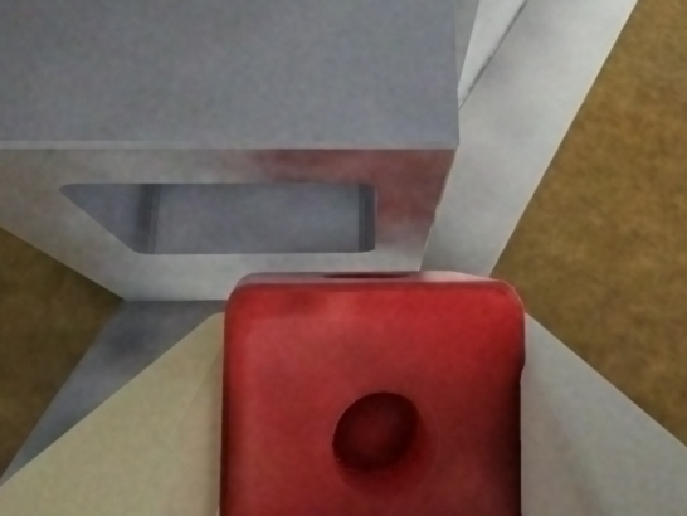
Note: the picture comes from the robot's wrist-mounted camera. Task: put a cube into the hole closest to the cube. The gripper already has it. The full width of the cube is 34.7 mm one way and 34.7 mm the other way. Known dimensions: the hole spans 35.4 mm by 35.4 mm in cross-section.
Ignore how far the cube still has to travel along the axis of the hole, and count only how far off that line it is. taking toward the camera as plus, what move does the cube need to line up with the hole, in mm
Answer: +1.5 mm

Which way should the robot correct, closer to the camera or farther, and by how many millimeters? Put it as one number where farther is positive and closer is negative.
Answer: -1.5 mm

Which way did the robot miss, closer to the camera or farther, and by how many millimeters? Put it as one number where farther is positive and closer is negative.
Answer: +1.5 mm

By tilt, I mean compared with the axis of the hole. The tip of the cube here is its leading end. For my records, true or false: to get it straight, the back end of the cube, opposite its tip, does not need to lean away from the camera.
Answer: True

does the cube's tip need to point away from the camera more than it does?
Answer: yes

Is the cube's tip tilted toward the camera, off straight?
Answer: Yes.

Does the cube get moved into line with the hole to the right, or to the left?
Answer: left

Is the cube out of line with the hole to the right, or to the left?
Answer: right

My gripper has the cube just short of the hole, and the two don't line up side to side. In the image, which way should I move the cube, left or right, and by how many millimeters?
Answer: Left, 16.4 mm
